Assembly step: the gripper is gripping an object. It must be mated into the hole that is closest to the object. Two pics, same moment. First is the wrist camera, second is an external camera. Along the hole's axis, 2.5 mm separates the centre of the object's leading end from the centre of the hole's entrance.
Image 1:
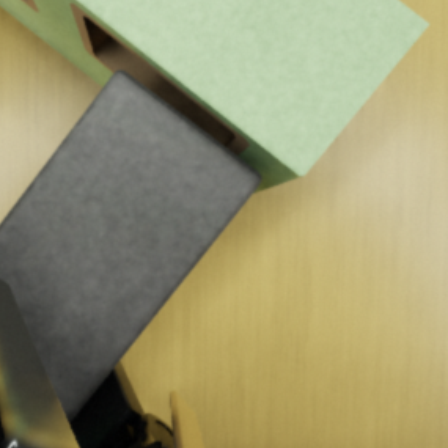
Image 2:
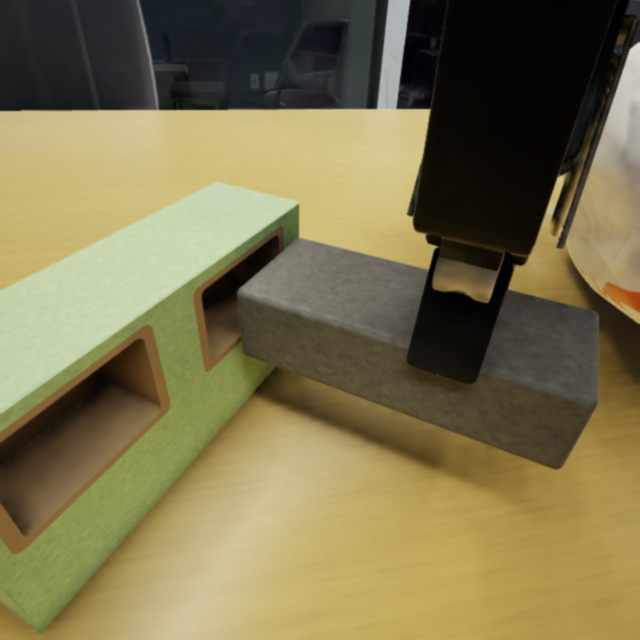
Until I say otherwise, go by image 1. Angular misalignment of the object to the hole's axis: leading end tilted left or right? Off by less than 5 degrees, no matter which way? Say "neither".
neither
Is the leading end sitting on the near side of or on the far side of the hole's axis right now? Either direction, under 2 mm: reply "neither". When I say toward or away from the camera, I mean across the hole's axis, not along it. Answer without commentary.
far side
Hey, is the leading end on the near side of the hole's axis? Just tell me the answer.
no
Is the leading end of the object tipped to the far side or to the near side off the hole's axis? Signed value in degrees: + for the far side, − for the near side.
0.7
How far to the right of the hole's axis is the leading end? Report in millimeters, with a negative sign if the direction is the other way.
13.9
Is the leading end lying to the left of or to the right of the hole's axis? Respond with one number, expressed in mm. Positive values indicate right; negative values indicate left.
13.9
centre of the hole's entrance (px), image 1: (157,91)
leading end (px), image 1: (187,131)
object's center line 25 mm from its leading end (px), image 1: (135,199)
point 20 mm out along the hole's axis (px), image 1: (113,147)
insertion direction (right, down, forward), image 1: [0.62, -0.78, -0.09]
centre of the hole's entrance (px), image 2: (246,295)
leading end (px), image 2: (270,292)
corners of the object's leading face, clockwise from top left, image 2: (233,289), (297,235), (298,295), (240,355)
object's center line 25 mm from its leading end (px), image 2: (323,309)
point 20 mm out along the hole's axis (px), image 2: (290,310)
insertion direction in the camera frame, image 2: [-0.89, -0.30, 0.35]
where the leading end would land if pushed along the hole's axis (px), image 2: (265,291)
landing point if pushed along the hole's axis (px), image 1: (193,124)
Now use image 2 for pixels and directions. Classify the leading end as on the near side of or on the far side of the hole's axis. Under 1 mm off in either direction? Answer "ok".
far side
